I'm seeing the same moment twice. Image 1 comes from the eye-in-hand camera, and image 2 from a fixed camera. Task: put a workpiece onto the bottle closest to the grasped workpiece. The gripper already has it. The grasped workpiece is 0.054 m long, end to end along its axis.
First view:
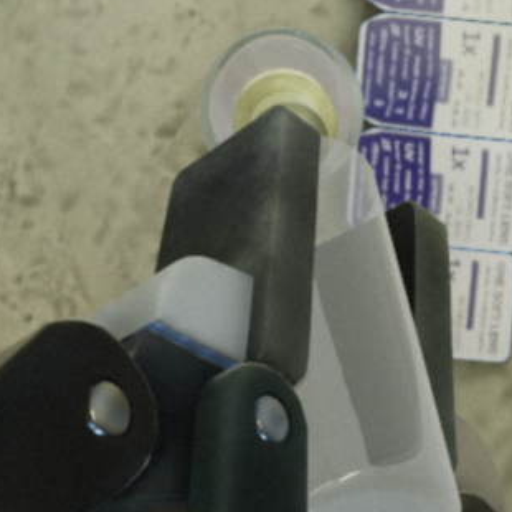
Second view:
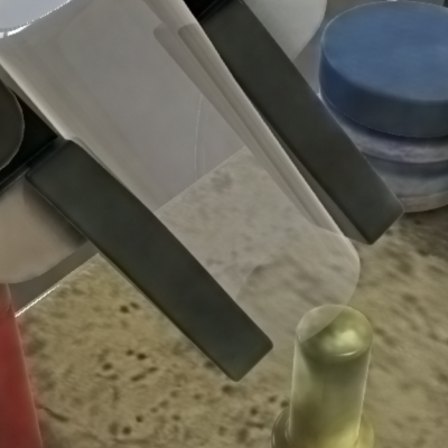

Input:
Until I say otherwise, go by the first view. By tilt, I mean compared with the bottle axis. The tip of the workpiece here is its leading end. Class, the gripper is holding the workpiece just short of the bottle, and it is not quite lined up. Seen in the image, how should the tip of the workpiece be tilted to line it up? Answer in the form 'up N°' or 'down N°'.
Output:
down 30°

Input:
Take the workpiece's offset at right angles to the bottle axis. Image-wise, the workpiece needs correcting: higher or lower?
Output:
Higher

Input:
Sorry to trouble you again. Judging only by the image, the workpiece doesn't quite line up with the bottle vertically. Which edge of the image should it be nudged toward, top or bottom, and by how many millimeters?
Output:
Top, 6.2 mm

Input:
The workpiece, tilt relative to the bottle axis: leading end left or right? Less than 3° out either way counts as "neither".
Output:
Left

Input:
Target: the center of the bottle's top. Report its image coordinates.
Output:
(288, 142)

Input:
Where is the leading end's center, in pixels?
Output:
(301, 194)

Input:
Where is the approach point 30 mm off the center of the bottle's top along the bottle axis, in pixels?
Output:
(292, 173)

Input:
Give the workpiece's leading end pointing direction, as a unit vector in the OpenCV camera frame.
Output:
[-0.13, -0.53, 0.84]

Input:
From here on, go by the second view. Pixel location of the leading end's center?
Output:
(295, 289)

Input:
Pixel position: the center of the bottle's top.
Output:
(335, 329)

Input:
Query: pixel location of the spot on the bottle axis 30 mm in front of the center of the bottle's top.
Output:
(348, 179)

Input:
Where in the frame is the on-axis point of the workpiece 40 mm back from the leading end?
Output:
(130, 81)

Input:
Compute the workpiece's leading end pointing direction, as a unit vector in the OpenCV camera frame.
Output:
[0.38, 0.64, 0.67]

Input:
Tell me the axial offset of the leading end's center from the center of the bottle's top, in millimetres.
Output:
9.2 mm

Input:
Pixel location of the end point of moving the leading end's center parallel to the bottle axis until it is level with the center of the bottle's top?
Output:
(293, 331)

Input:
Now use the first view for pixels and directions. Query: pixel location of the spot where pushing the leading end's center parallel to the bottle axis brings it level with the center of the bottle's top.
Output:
(299, 184)

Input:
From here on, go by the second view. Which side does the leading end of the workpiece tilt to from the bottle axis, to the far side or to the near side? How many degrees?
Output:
Far side, 1°
